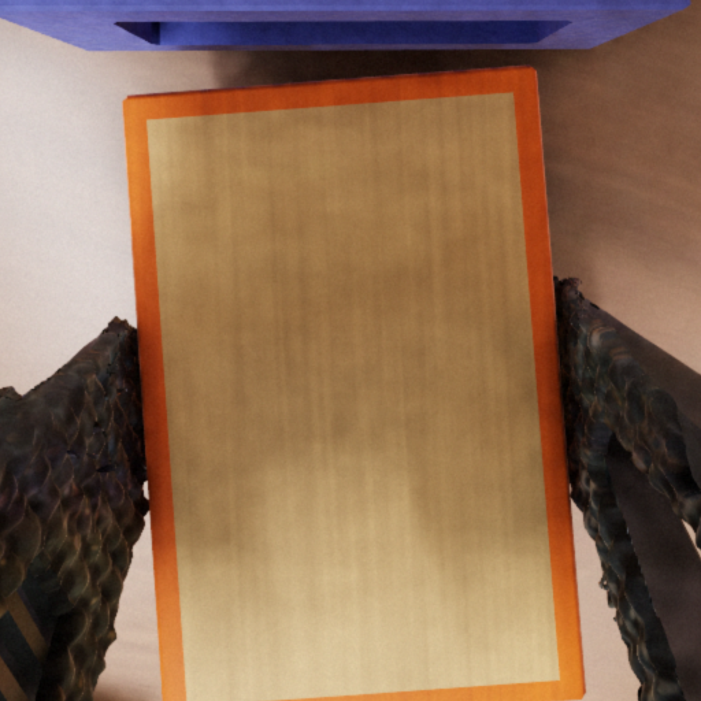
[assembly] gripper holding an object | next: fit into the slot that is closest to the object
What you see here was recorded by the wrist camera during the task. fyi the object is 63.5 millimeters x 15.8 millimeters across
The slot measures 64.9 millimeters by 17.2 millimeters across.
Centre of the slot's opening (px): (346, 33)
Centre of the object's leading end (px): (331, 84)
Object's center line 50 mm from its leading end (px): (354, 389)
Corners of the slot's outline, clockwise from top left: (109, 21), (575, 20), (535, 43), (153, 45)
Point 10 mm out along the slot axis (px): (346, 98)
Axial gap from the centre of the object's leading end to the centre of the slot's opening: 7.2 mm
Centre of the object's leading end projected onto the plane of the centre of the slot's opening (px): (331, 41)

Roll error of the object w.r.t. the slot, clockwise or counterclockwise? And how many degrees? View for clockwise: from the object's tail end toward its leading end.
Counterclockwise, 2 degrees

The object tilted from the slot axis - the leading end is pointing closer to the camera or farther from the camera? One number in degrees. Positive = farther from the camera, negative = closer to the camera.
0

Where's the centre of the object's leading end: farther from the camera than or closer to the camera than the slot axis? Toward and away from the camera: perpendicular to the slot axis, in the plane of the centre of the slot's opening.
Farther

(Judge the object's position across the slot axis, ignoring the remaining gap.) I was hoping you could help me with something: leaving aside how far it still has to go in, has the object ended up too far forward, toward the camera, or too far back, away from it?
back

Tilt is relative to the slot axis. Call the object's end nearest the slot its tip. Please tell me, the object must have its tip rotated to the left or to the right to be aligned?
To the right.

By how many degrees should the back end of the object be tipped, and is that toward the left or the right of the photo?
4°, toward the left.
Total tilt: 4 degrees
